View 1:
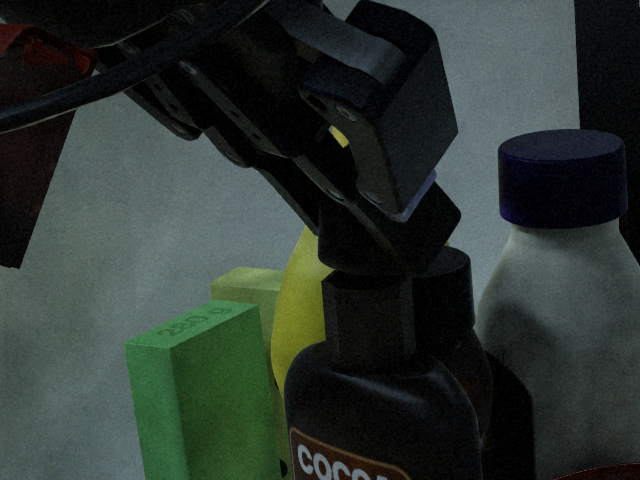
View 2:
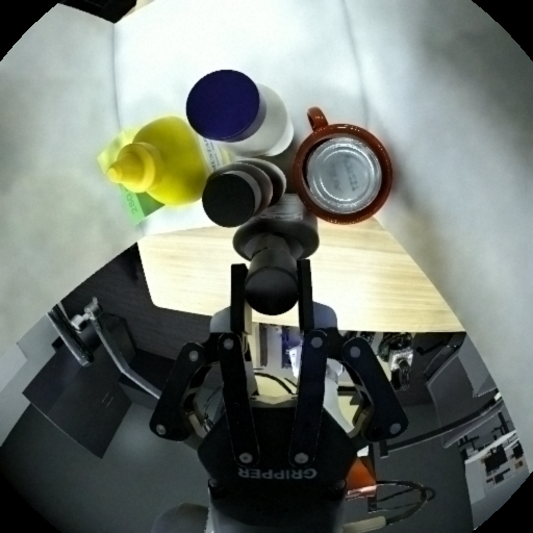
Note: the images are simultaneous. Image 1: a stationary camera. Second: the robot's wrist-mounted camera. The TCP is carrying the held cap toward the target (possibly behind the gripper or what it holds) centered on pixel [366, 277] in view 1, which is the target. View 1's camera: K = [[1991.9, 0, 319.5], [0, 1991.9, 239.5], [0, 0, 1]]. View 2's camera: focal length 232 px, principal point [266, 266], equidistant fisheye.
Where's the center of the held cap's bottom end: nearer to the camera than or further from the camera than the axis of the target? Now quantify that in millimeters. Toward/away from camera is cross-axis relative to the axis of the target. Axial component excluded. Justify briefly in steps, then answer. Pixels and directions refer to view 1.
View 1: leading end at [371, 258], target at [366, 277]
View 2: leading end at [273, 271], target at [268, 265]
Let g be the gap along the axis, d the offset away from view 1's camera, and s the offset to the right in view 1
s ≈ 2.0 mm
In view 1 it looks 5.3 mm out along the axis: 0.95 g + 0.32 d = 5.3
In view 2 it looks 3.8 mm across the axis (right is positive): -0.93 d + 0.38 s = 3.8
Solving: g = 6.7 mm, d = -3.3 mm
Final answer: nearer, 3.3 mm
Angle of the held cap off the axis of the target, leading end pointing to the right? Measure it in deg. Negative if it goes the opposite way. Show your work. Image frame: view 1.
Leading end at [371, 258]
10 mm back along its center line: [373, 224]
If it were straight, that would be at [369, 223]
The difference has a component of 4.0 px to the right
At about 3.6 px/mm, that's 4.0 / 3.6 = 1.1 mm
Its rear end leans asin(1.1 / 10) = 6° that way, so its leading end points to the left
Final answer: -6
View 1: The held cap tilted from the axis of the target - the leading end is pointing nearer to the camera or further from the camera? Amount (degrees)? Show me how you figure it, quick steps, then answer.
Leading end at [371, 258]
10 mm back along its center line: [373, 224]
If it were straight, that would be at [369, 223]
The difference has a component of 0.3 px nearer to the camera
At about 1.04 px/mm, that's 0.3 / 1.04 = 0.3 mm
Its rear end leans asin(0.3 / 10) = 2° that way, so its leading end points further from the camera
Final answer: further, 2°
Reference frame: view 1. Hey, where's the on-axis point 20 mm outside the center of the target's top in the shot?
[361, 209]
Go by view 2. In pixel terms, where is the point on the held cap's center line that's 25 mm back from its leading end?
[271, 291]
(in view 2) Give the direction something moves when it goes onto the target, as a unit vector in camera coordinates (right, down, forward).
[0.15, -0.46, 0.87]
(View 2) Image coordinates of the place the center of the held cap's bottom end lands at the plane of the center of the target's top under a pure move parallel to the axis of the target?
[274, 266]
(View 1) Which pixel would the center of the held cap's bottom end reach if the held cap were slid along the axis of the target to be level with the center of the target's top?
[373, 280]
